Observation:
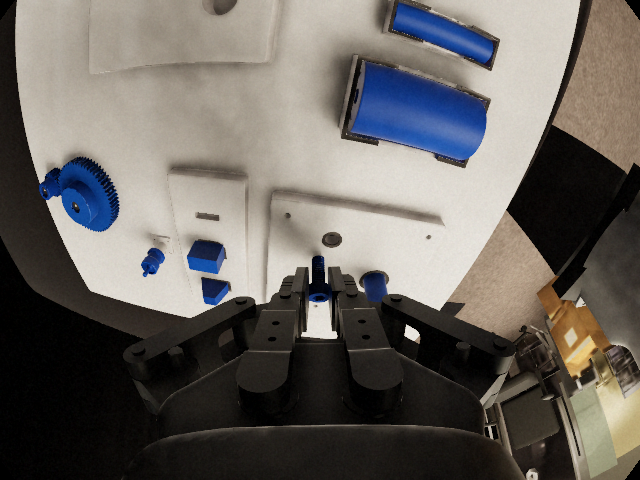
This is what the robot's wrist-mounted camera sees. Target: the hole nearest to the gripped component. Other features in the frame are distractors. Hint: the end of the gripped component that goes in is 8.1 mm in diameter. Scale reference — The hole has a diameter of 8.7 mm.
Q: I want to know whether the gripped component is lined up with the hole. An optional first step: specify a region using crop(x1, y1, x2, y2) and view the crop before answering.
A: crop(270, 210, 370, 310)
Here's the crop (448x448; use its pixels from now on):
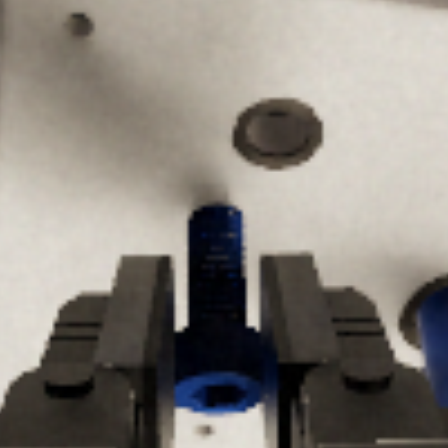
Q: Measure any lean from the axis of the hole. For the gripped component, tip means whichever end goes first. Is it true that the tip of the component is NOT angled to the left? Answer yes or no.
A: no
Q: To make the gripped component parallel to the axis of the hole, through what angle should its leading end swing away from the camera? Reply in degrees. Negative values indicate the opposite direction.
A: 12
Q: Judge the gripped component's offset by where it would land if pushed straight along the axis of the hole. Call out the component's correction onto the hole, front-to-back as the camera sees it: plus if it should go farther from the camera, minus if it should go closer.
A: -12.7 mm
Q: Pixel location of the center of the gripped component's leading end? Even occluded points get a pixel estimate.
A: (215, 217)
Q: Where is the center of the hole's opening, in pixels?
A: (278, 134)
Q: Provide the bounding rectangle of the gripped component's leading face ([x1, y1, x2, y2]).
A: [186, 201, 244, 233]
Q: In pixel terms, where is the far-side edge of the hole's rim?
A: (277, 159)
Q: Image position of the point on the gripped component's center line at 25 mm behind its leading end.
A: (218, 372)
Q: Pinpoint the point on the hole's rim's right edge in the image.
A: (310, 135)
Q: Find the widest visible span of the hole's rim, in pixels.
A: 64 px
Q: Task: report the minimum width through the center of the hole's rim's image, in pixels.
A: 49 px
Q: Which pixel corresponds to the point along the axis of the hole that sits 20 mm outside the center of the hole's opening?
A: (281, 235)
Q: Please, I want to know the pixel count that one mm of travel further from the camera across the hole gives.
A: 5.6
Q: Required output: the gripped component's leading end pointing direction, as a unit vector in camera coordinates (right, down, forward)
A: [-0.02, -0.78, 0.63]
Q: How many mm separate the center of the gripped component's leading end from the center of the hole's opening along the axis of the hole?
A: 3.3 mm
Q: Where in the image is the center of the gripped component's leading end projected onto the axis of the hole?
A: (278, 150)
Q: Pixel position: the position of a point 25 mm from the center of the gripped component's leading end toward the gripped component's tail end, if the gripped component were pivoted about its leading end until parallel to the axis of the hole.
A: (211, 351)
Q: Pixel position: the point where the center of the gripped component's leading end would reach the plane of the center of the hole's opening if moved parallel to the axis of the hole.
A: (216, 202)
